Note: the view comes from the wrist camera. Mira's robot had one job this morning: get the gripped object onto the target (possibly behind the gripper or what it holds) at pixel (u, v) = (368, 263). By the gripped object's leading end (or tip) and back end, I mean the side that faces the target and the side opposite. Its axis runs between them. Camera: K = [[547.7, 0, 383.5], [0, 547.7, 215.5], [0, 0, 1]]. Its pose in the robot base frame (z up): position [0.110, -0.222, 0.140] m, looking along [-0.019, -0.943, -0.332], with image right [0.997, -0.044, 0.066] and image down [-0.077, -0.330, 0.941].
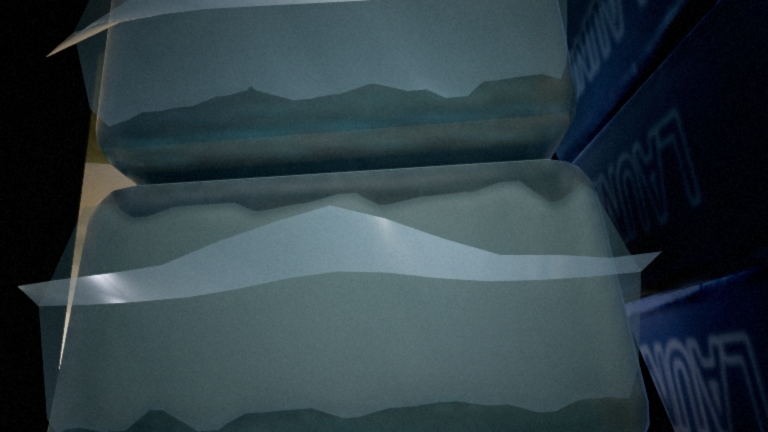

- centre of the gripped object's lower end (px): (368, 297)
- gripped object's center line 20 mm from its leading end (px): (373, 417)
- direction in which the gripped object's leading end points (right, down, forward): [-0.05, -0.91, 0.42]
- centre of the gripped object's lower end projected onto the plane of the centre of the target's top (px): (366, 264)
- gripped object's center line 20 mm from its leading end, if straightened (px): (374, 417)

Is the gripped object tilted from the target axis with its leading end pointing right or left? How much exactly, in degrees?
right, 0.8°

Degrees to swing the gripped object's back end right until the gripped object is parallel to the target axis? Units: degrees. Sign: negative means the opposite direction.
0.8

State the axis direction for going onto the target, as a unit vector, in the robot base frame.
[0.00, 0.00, -1.00]

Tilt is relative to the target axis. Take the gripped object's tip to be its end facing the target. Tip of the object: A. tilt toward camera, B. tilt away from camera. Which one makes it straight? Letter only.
A

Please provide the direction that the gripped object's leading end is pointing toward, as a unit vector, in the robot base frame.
[0.01, -0.10, -1.00]

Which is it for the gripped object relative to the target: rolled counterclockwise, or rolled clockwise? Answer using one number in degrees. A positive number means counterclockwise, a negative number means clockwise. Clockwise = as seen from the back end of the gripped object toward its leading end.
-0.8

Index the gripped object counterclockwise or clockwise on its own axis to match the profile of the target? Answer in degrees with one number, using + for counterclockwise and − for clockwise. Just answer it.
0.8

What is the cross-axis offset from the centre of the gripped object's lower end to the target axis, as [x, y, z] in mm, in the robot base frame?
[0.4, 0.7, 0.0]

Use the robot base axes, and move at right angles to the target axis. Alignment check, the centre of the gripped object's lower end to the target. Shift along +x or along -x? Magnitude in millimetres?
+x, 0.4 mm
